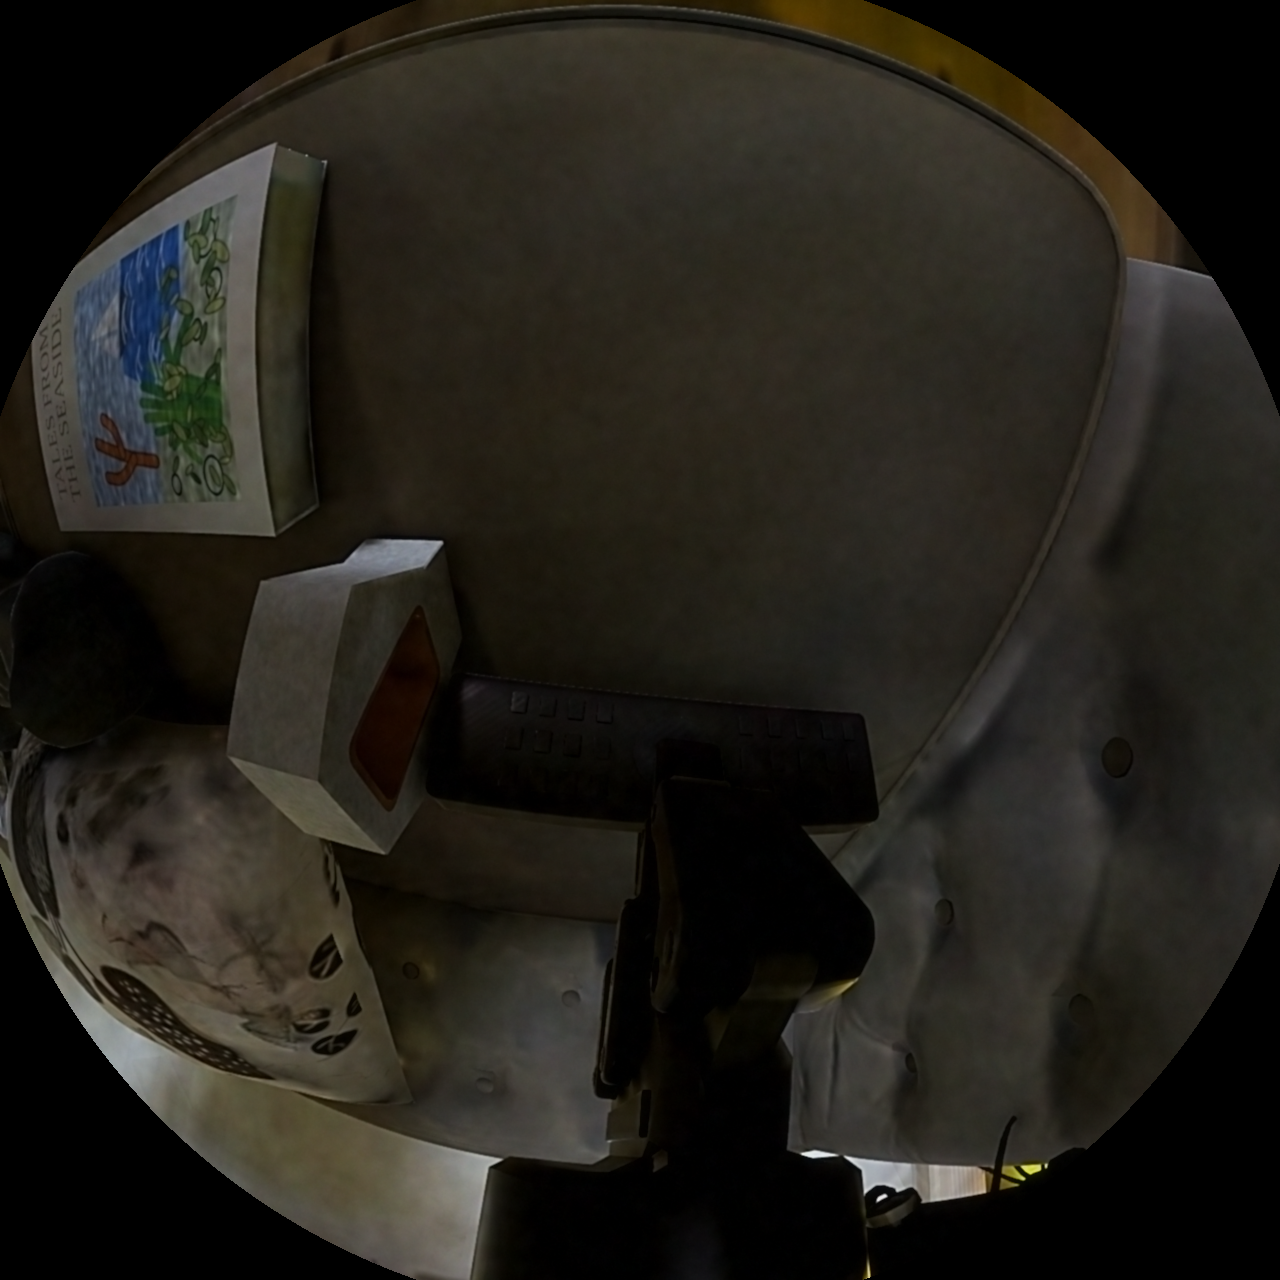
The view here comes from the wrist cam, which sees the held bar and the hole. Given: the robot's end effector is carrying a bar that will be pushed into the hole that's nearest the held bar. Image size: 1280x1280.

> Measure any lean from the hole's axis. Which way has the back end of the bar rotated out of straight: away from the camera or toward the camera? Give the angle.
Away from the camera, 4°
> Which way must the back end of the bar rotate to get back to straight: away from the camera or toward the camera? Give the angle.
Toward the camera, 4°
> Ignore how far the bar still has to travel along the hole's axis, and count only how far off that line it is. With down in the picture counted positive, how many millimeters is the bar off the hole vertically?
9.1 mm
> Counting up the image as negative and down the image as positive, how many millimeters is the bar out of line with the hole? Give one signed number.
+9.1 mm
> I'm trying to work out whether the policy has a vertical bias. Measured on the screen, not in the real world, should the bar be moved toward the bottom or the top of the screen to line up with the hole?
Top
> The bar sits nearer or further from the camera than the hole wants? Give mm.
Further, 33.4 mm.
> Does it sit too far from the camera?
Yes.
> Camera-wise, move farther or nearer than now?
Nearer
